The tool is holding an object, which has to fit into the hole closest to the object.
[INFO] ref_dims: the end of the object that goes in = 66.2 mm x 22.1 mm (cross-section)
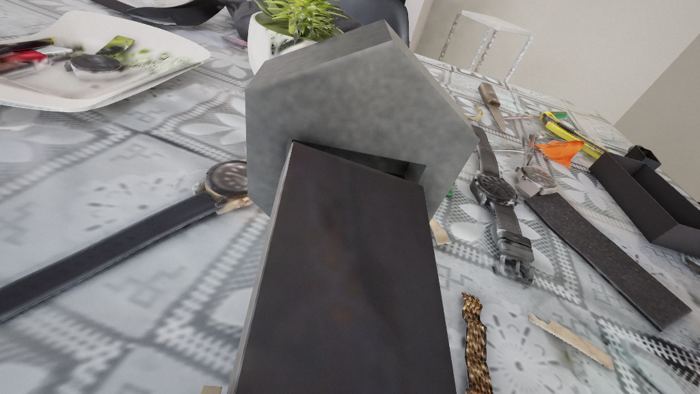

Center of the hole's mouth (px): (354, 171)
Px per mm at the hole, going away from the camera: 1.6
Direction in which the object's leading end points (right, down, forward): [0.05, -0.80, 0.60]
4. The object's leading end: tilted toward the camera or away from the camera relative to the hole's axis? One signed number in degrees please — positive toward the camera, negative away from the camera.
+10
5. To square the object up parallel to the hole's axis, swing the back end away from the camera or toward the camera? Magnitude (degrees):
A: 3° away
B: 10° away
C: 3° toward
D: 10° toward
D
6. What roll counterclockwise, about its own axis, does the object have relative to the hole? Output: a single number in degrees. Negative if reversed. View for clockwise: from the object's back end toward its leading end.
-11
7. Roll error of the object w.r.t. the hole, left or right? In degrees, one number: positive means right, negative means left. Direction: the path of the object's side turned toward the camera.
+11
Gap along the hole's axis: 5.2 mm
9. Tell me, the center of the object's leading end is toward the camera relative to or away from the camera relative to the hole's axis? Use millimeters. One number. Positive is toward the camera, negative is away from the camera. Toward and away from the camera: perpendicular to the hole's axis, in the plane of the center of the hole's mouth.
-0.2
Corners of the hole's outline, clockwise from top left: (287, 138), (426, 165), (409, 199), (283, 177)
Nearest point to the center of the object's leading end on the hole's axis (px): (354, 178)
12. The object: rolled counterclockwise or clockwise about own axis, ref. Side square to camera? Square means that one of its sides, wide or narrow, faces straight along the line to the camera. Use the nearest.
Clockwise
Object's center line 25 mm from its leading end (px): (351, 222)
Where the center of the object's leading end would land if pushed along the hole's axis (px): (353, 171)
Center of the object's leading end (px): (353, 178)
